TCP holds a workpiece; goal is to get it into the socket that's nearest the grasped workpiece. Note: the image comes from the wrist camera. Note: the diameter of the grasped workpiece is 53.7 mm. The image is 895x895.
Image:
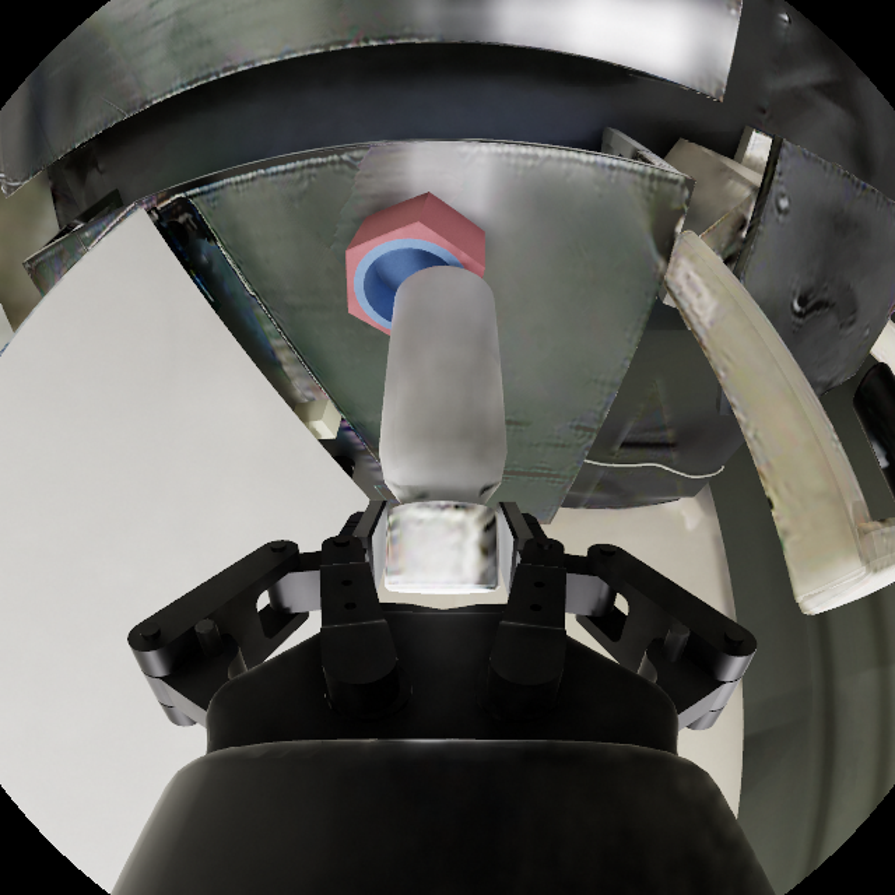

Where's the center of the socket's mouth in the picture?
(411, 290)

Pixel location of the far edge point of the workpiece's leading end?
(436, 330)

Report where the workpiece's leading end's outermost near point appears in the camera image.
(454, 264)

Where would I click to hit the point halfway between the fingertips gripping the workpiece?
(442, 528)

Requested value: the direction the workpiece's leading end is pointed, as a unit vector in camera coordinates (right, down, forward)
[0.00, -0.91, 0.41]

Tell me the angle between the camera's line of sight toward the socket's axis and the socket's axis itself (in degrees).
35

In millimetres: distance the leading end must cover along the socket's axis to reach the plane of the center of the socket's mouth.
8.5 mm

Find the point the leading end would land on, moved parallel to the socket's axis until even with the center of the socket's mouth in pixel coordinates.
(445, 291)

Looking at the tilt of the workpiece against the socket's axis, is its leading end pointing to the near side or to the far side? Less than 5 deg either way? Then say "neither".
near side
